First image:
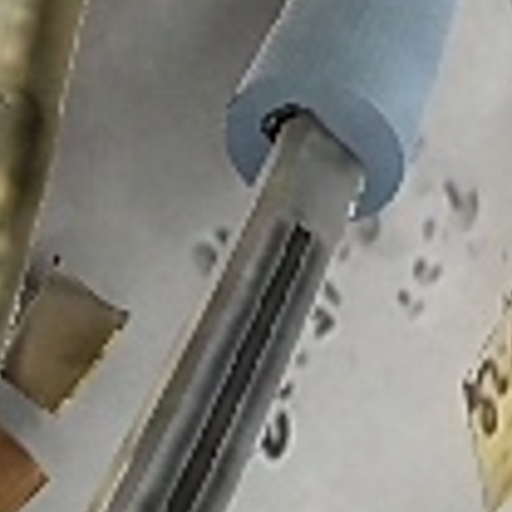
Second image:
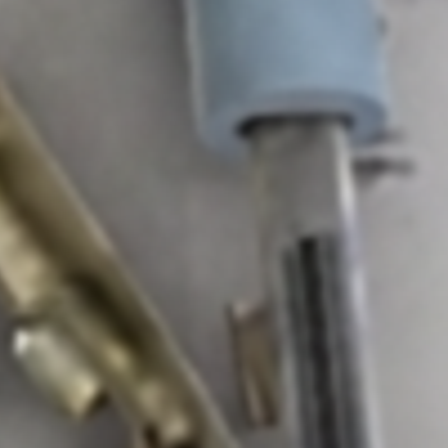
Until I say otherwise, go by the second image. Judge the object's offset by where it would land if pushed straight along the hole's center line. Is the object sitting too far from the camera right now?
No
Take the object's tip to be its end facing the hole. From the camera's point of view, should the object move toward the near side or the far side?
Toward the far side.
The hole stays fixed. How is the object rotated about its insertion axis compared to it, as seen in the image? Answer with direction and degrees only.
counterclockwise 11.1 degrees
